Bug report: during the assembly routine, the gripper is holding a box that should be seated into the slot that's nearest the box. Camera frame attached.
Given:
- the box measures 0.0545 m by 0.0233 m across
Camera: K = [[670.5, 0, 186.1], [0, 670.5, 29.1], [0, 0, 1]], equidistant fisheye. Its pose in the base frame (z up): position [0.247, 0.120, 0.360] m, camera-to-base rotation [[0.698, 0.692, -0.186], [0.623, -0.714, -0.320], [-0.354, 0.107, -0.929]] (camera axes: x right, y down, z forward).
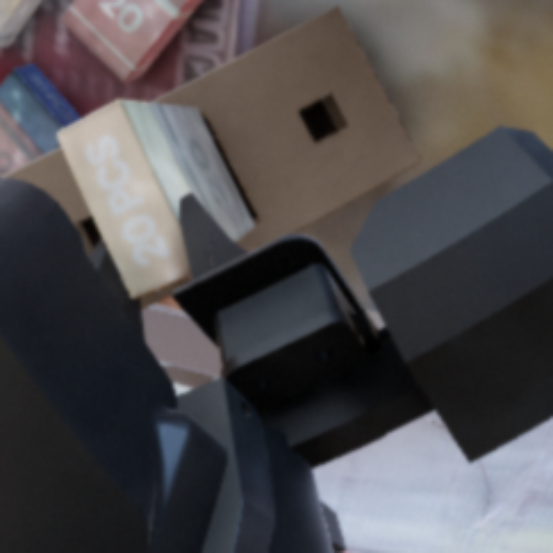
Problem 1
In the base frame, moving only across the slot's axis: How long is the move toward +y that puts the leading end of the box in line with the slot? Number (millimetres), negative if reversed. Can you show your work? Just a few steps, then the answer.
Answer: Move to the right ≈ 2.5 mm, along [0.70, 0.64, -0.31]
Move toward the bottom of the picture ≈ 0.0 mm, along [0.72, -0.63, 0.30]
y: 2.5 × 0.64 + 0.0 × -0.63 = 1.6 mm
So: 1.6
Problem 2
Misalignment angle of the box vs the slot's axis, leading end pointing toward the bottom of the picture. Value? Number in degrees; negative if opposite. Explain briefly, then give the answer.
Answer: Leading end at [201, 178]
50 mm back along its center line: [163, 190]
If it were straight, that would be at [197, 179]
The difference has a component of 10.2 px toward the bottom of the picture
At about 2.98 px/mm, that's 10.2 / 2.98 = 3.4 mm
Its back end leans asin(3.4 / 50) = 4° that way, so its leading end points toward the top of the picture
So: -4
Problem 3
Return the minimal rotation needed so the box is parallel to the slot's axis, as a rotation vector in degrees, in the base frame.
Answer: [-12, 6, -3]
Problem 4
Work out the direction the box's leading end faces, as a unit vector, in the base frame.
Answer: [0.11, -0.23, -0.97]
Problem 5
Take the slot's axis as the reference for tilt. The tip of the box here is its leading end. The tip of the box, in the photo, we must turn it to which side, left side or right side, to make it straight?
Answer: left
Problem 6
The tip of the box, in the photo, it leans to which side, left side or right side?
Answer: right
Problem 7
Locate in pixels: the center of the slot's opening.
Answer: [208, 178]
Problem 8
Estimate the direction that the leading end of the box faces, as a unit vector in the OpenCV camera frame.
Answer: [0.28, 0.14, 0.95]
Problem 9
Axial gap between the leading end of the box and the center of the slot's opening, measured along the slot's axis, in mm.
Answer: Unclear when looking along the axis: roughly 6 to 37 mm. A look from the side would settle it.
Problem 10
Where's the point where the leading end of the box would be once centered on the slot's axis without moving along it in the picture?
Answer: [207, 178]
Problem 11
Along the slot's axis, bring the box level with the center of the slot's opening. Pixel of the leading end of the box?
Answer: [202, 178]
